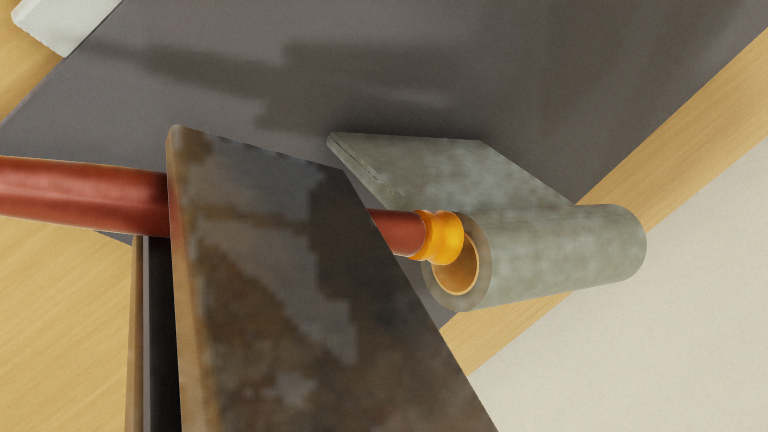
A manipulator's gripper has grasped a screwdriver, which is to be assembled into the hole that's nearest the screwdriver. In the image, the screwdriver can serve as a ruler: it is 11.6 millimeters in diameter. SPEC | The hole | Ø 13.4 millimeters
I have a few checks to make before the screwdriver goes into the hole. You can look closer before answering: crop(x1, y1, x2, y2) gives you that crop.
crop(350, 170, 520, 340)
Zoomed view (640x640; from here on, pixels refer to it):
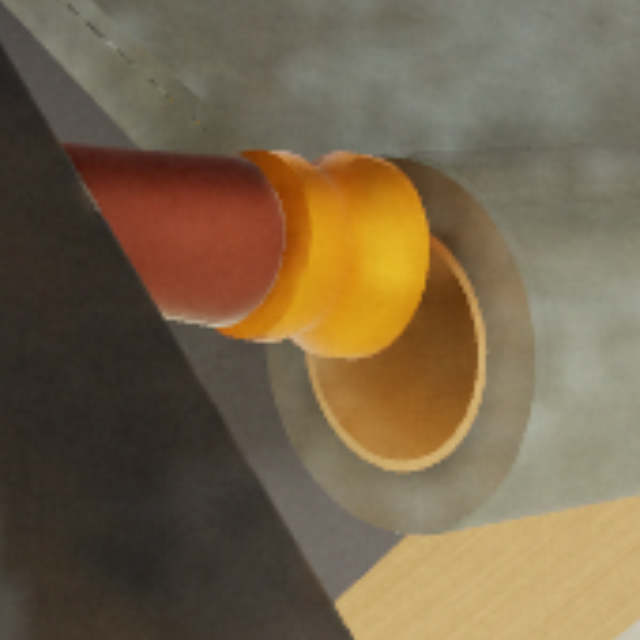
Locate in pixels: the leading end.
(363, 257)
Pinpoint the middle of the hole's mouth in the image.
(391, 345)
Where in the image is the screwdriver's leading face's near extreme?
(436, 248)
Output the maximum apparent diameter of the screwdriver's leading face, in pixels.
203
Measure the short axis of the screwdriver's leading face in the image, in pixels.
139
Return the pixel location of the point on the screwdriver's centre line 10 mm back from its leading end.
(230, 241)
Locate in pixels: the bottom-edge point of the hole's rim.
(404, 461)
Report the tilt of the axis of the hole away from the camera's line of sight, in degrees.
45
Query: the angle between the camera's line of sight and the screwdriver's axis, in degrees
47
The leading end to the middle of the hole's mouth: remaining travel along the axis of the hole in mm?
2.3 mm
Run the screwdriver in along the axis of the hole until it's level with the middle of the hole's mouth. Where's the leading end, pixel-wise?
(391, 255)
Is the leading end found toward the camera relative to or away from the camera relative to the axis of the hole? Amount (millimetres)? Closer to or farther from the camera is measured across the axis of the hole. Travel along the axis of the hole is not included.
0.8 mm toward
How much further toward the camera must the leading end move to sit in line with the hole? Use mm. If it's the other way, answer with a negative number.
-0.8
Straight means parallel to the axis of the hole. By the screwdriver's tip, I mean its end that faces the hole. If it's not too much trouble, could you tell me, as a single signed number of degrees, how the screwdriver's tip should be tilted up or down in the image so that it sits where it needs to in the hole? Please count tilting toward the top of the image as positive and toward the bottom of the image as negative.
+8°
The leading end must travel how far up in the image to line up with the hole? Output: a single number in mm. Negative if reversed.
-5.2
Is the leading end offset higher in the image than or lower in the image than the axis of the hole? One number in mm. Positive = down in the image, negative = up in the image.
-5.2
